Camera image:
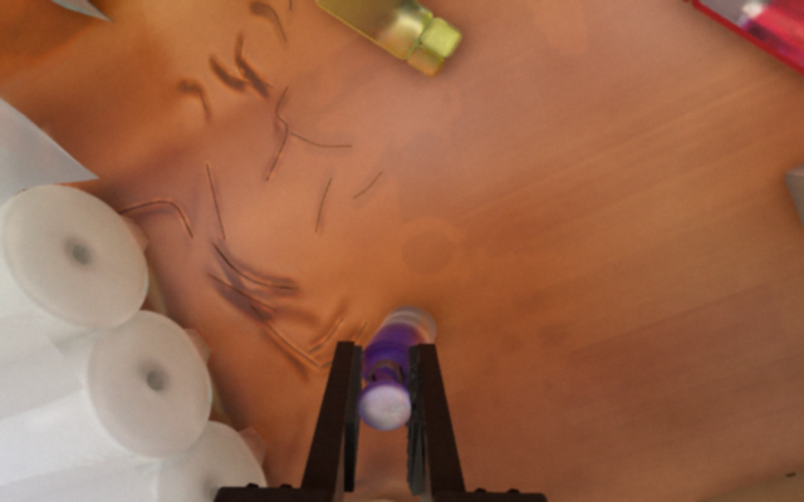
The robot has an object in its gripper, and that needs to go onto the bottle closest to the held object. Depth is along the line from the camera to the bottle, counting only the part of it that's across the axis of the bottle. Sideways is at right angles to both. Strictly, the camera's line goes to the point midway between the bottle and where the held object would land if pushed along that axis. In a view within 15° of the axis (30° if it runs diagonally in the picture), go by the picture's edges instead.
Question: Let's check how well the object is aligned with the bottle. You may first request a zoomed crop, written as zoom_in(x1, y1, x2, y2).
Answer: zoom_in(320, 320, 450, 450)
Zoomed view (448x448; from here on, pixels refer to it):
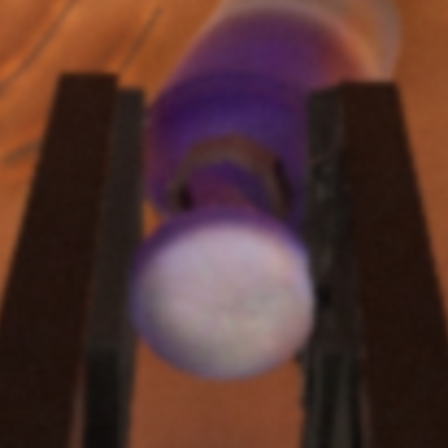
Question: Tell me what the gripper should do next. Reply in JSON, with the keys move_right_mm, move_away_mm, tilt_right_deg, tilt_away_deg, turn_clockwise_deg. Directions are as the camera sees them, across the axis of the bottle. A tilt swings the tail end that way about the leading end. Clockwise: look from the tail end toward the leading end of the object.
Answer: {"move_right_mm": -2.8, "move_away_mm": 4.1, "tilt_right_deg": -11, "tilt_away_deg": 6, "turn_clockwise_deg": 0}
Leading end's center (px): [223, 273]
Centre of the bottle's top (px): [225, 204]
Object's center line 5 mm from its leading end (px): [223, 300]
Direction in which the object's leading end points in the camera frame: [-0.02, -0.25, 0.97]
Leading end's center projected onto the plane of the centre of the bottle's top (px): [262, 184]
